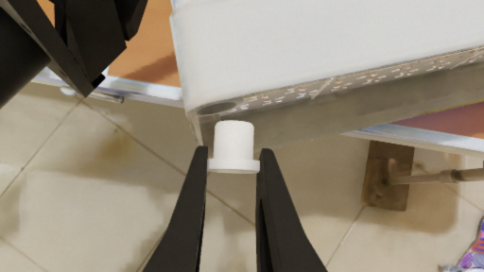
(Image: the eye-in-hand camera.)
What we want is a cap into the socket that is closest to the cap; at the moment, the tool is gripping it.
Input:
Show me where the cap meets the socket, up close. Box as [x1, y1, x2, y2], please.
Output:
[150, 80, 270, 200]
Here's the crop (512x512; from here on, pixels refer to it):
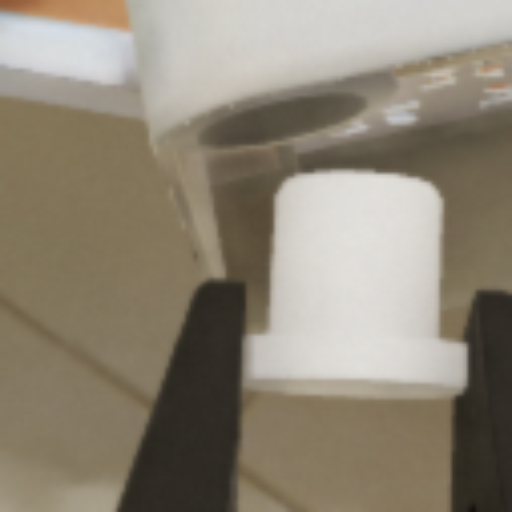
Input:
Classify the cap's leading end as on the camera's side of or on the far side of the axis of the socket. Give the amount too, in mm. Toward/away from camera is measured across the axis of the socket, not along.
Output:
0 mm
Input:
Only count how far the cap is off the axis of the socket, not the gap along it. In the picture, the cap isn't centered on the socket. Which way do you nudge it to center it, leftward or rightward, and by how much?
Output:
Leftward, 5 mm
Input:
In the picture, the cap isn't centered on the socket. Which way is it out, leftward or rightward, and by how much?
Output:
Rightward, 5 mm
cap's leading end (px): (359, 186)
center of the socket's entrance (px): (282, 120)
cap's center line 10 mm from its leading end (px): (354, 313)
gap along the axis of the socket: 6 mm
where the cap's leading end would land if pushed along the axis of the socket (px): (341, 106)
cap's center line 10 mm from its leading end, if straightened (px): (387, 310)
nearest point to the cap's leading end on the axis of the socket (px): (300, 199)
